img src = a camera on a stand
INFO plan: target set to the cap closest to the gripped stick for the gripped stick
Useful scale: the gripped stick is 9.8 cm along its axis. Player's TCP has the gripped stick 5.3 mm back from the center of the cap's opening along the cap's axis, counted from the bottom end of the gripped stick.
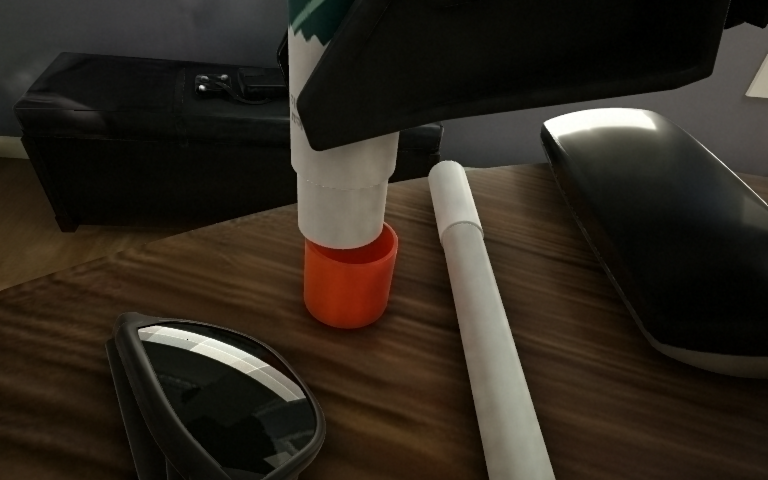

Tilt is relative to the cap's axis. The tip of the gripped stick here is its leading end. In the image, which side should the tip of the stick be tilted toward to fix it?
Left
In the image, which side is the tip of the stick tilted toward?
Right
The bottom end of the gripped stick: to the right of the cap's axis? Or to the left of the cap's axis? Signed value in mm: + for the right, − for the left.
-4
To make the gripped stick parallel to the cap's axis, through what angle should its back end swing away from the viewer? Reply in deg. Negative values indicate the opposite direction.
1
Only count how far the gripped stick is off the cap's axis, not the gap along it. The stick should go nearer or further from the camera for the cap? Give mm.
Further, 1 mm.
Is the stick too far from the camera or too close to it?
Too close to the camera, by 1 mm.
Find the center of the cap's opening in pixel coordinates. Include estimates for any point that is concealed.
(352, 236)
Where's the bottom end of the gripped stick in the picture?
(340, 222)
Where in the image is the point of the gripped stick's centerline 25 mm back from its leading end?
(344, 141)
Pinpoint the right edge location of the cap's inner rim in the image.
(394, 241)
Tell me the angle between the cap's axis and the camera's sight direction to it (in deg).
53
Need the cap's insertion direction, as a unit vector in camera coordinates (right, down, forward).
[-0.12, 0.79, 0.60]
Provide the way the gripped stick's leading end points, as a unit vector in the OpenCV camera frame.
[-0.09, 0.79, 0.61]
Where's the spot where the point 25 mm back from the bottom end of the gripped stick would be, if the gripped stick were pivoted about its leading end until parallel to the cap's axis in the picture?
(348, 141)
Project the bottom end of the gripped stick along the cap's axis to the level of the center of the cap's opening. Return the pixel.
(339, 237)
